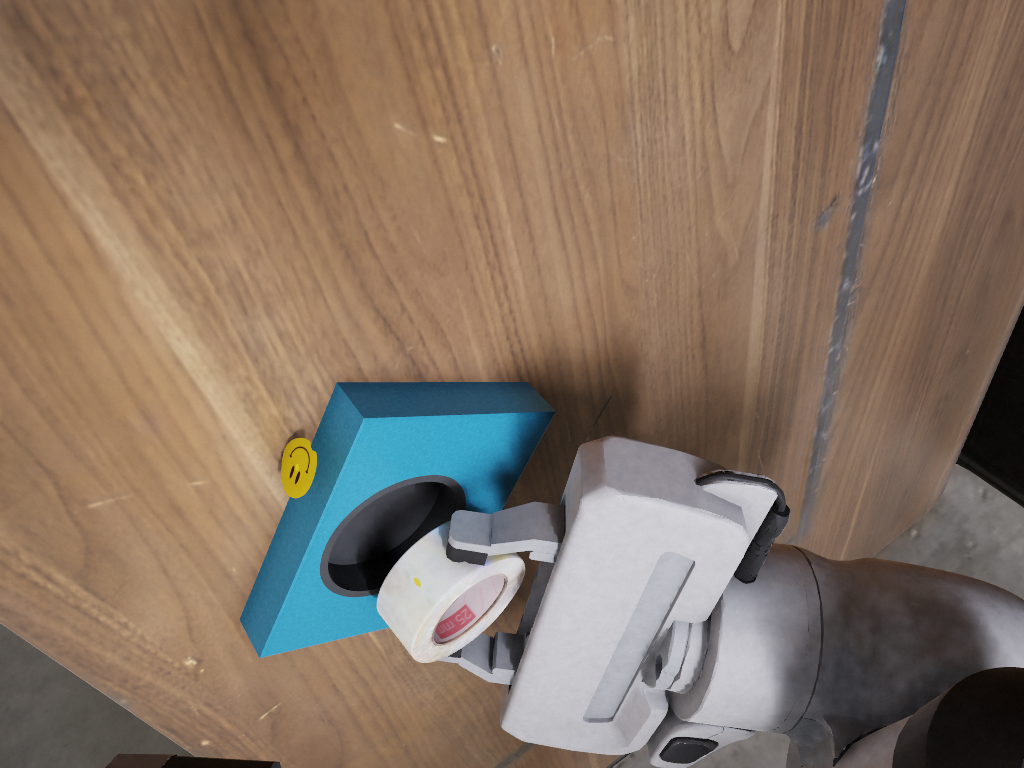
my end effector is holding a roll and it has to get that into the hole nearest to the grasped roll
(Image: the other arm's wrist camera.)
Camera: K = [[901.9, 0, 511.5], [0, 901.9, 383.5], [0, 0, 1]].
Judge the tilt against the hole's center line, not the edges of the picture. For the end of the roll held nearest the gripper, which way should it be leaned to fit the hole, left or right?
left
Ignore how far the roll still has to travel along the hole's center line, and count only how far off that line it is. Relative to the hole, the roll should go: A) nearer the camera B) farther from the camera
A
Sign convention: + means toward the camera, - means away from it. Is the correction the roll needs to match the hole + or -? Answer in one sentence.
The correction is +.
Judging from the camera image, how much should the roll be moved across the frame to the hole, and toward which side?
6.5 mm toward the left
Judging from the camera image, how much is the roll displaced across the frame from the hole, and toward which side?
6.5 mm toward the right
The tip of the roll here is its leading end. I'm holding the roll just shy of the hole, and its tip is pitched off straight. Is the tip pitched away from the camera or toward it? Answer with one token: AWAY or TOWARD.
TOWARD
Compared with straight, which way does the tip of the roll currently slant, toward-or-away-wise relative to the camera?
Toward the camera
